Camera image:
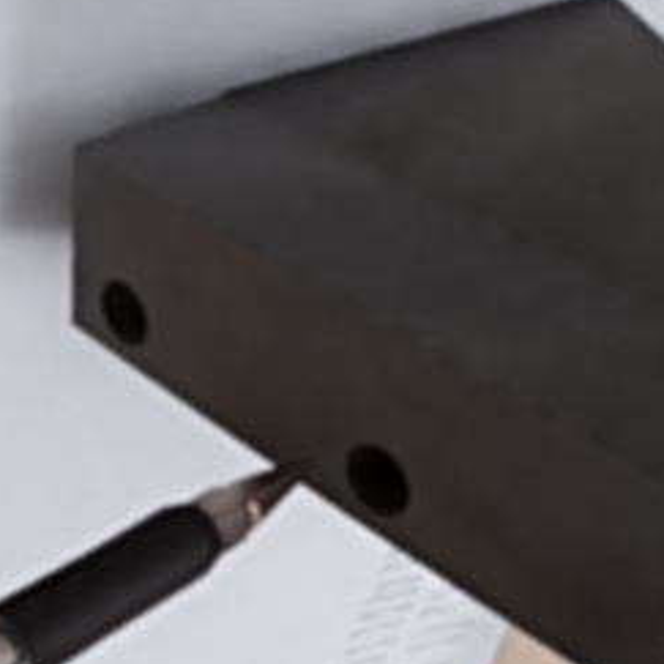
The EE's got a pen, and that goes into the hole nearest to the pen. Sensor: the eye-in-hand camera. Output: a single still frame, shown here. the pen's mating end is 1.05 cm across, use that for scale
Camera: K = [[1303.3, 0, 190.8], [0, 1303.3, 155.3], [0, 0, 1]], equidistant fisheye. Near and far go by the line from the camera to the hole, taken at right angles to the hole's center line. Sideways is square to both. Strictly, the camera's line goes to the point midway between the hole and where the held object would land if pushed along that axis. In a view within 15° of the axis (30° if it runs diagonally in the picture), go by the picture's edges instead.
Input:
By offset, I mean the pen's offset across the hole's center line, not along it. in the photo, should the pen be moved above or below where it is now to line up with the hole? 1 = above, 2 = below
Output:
2
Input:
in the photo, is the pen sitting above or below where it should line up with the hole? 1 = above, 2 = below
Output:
1
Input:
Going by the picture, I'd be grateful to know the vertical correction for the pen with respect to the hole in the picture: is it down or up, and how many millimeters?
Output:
Down, 7.3 mm
